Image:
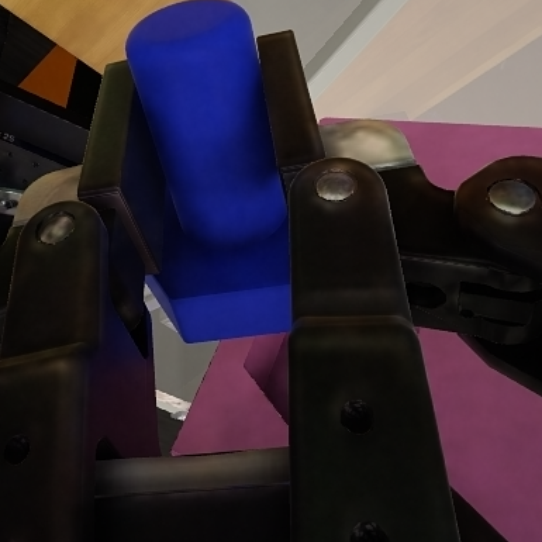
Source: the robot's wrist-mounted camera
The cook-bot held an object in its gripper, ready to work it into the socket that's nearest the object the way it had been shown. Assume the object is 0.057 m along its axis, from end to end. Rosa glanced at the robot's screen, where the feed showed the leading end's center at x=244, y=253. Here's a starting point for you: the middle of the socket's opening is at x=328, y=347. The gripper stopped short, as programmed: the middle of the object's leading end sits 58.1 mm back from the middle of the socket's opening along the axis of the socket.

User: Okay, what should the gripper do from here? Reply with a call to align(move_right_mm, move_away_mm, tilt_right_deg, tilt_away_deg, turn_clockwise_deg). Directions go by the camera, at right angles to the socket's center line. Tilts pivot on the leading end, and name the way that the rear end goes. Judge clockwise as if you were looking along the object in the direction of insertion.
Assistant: align(5.9, 5.1, -12, -4, 0)
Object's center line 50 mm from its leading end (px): x=192, y=54
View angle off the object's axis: 45 degrees
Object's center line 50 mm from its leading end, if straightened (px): x=143, y=88
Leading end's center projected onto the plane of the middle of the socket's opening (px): x=318, y=373
